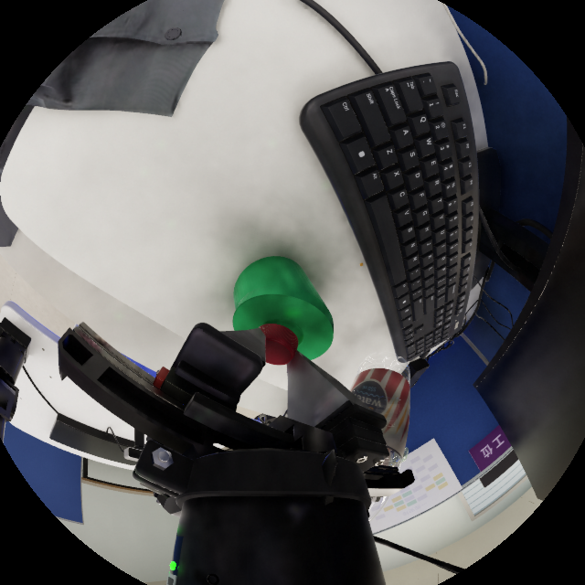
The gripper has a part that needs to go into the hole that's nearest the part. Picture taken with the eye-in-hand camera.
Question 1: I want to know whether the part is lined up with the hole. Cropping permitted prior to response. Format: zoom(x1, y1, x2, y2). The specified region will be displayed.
zoom(230, 270, 330, 370)
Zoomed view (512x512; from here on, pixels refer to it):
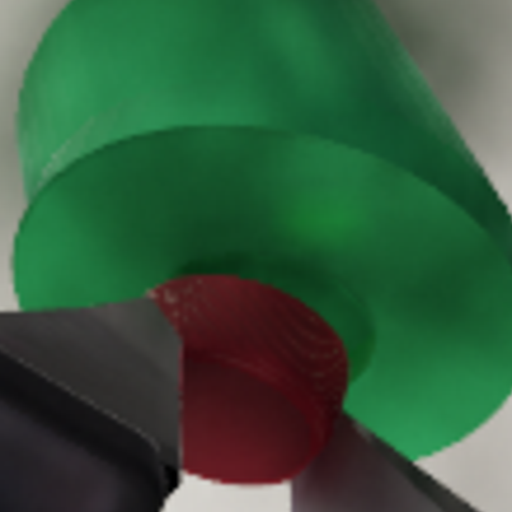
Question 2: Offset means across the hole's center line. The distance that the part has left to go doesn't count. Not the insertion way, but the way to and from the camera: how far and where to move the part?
9 mm farther from the camera
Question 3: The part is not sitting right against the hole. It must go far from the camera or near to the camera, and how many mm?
Far from the camera, by 9 mm.
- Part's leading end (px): (237, 355)
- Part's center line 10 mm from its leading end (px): (219, 411)
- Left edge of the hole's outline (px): (153, 304)
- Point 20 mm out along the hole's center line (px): (237, 439)
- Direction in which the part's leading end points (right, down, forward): [0.19, -0.59, 0.78]
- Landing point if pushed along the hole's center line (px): (254, 288)
